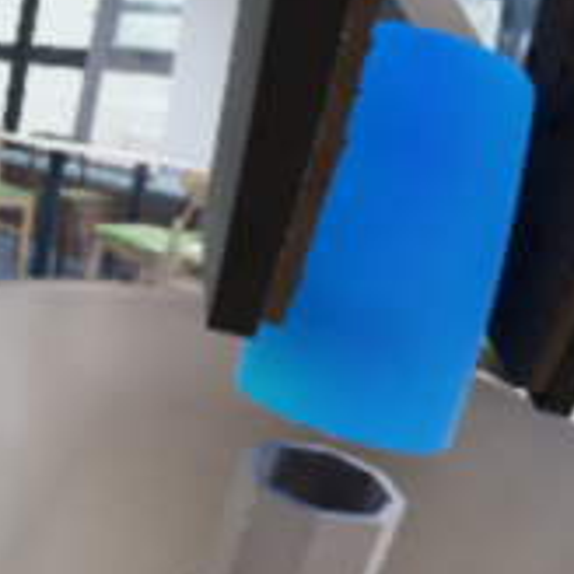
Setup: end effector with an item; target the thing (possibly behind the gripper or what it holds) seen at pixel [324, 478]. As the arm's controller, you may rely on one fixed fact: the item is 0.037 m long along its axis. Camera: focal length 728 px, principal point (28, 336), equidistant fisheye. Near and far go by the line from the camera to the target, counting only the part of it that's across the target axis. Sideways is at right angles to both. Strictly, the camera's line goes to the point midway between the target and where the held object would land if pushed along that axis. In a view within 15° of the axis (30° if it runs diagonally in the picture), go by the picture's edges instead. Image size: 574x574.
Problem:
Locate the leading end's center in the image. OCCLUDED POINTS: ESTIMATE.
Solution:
(342, 410)

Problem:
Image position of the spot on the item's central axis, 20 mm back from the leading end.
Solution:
(392, 221)

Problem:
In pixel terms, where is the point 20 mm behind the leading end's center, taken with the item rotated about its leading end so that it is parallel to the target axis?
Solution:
(393, 221)

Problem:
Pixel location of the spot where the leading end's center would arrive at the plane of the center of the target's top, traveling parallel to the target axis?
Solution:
(320, 477)

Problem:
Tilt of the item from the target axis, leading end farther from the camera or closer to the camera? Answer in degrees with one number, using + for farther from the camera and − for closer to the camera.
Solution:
-5.4

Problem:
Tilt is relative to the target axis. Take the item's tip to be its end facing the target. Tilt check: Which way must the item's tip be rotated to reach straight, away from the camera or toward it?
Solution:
The tip must be rotated 5.4° away from the camera.
